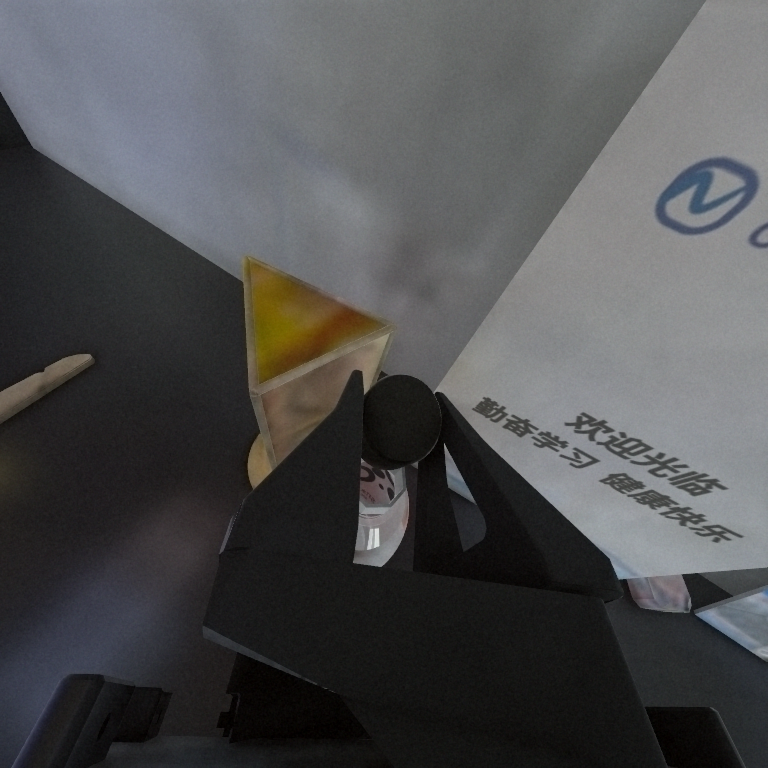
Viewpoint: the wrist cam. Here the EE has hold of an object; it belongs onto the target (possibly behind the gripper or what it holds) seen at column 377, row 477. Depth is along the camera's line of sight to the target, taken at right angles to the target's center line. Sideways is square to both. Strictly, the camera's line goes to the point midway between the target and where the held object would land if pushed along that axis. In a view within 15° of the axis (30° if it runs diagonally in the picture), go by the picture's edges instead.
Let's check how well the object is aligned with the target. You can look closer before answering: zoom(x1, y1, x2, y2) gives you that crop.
zoom(290, 370, 490, 570)
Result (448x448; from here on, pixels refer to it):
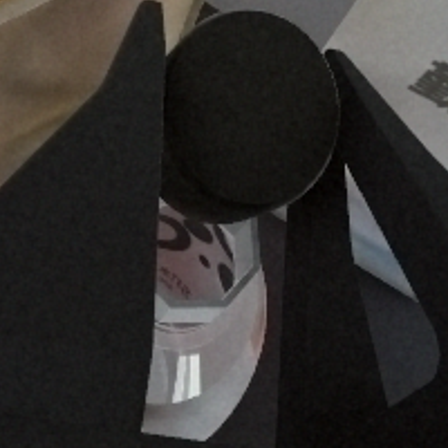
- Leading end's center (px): [221, 126]

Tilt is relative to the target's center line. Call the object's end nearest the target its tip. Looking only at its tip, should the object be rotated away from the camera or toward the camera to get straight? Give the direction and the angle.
Toward the camera, 10°

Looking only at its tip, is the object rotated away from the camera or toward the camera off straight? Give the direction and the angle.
Away from the camera, 10°

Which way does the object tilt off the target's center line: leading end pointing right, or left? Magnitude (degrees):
11° left
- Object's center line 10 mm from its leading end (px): [241, 114]
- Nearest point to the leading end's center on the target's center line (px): [230, 189]

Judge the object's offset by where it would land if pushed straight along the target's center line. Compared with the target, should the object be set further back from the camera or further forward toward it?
Further forward

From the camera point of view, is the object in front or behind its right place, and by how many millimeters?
Behind, 9 mm
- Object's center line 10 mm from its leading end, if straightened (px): [236, 99]
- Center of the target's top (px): [195, 239]
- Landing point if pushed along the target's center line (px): [189, 184]
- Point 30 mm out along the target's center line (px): [234, 183]
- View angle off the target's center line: 21°
